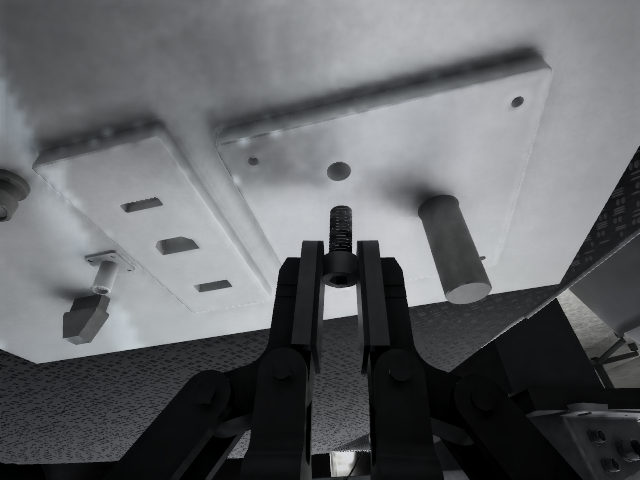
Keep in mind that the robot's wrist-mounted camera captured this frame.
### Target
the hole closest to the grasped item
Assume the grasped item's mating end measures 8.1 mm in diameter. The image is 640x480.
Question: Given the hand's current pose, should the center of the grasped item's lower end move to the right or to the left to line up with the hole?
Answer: Right
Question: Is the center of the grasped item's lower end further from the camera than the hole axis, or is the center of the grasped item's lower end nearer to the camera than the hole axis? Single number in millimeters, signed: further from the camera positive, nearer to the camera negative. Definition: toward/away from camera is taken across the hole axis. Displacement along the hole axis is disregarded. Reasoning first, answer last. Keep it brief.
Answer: Leading end at (341, 211), hole at (338, 171)
Gap along the axis ≈ 12.2 mm
Pushed straight in, it lands at (338, 188)
Its miss has a component of 16.8 px further from the camera
Scale that way ≈ 1.94 px/mm
Offset = 16.8 / 1.94 = 8.7 mm
Final answer: 8.7
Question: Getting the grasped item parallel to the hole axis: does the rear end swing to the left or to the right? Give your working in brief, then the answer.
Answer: Leading end at (341, 211)
20 mm back along its center line: (340, 258)
If it were straight, that would be at (346, 254)
The difference has a component of 6.7 px to the left
At about 2.93 px/mm, that's 6.7 / 2.93 = 2.3 mm
Its rear end leans asin(2.3 / 20) = 7° that way, so its leading end points to the right
Final answer: Right
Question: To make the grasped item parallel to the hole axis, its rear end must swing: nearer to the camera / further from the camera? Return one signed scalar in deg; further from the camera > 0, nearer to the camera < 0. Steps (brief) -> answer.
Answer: If it were straight, the grasped item would be seen about 47° from end-on
It's seen about 54° from end-on
Its rear end leans 54 - 47 = 7° further from the camera, so its leading end points nearer to the camera
Final answer: -7
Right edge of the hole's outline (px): (350, 170)
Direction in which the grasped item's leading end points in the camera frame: [0.04, -0.85, 0.52]
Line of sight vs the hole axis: 41°
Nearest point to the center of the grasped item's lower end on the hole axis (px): (341, 194)
